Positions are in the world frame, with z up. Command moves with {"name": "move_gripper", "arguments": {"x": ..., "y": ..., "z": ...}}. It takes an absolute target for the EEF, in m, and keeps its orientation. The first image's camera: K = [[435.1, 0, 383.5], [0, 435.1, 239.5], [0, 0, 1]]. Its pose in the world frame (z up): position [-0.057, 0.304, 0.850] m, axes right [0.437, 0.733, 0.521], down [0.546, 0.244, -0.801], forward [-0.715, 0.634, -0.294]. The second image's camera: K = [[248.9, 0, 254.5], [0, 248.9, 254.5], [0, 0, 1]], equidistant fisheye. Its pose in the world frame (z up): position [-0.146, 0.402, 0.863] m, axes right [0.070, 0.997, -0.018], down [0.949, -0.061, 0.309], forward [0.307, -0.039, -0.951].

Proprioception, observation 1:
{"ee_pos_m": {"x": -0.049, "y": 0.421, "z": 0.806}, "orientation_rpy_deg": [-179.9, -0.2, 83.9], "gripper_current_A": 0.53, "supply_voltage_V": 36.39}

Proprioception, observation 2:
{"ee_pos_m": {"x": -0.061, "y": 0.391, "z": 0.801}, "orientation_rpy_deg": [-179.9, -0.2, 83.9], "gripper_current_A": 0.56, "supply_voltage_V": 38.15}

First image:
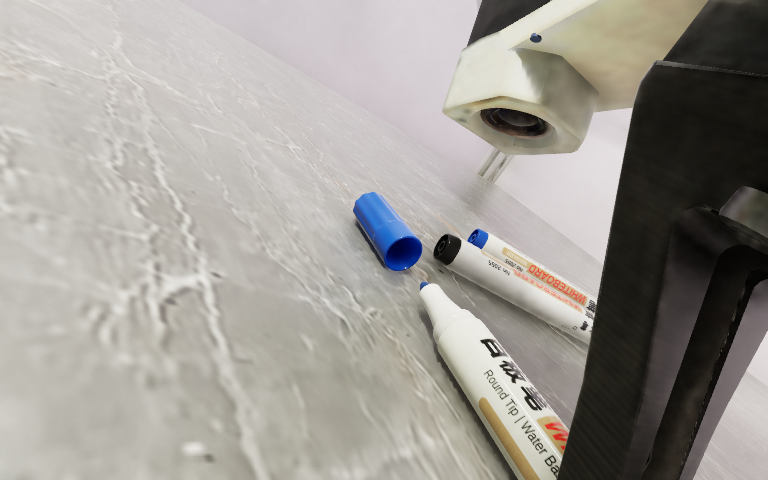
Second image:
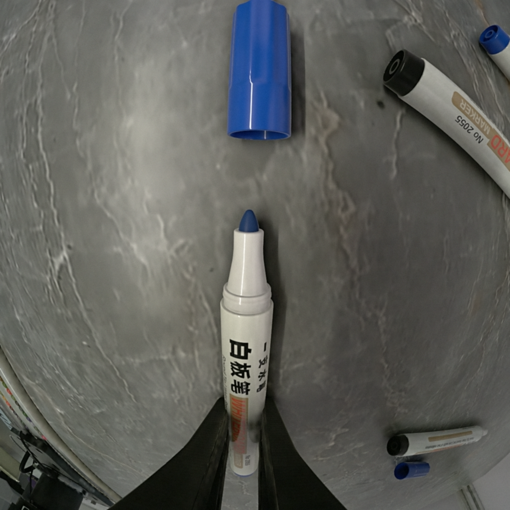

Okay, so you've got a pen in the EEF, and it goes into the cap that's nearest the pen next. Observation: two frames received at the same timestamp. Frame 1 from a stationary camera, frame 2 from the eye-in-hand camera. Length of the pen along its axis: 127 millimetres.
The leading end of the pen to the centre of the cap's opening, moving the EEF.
{"name": "move_gripper", "arguments": {"x": -0.078, "y": 0.394, "z": 0.801}}

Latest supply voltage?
38.15 V

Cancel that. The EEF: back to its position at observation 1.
{"name": "move_gripper", "arguments": {"x": -0.049, "y": 0.421, "z": 0.806}}
